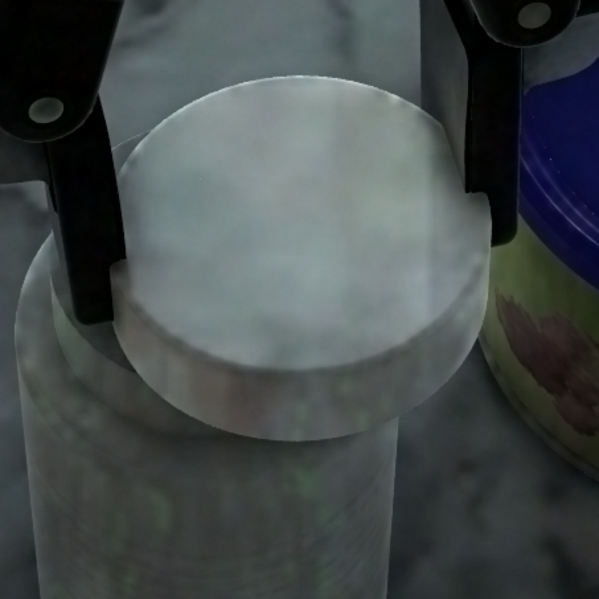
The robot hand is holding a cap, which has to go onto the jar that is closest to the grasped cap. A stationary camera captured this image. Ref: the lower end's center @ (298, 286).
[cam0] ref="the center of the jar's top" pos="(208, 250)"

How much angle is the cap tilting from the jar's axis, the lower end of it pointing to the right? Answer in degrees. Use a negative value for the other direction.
+1

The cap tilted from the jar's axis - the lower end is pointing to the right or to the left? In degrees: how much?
1° right

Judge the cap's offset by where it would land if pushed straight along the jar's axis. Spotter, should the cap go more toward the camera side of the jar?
No

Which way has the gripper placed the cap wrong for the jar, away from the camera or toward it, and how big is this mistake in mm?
Toward the camera, 10 mm.

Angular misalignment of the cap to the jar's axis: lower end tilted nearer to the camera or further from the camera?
Nearer
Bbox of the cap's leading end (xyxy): [108, 141, 487, 441]
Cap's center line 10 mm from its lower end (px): (297, 238)
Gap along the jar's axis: 7 mm
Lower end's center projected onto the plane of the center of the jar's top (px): (298, 314)
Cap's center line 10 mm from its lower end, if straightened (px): (299, 242)
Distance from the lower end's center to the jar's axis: 15 mm
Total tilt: 4°
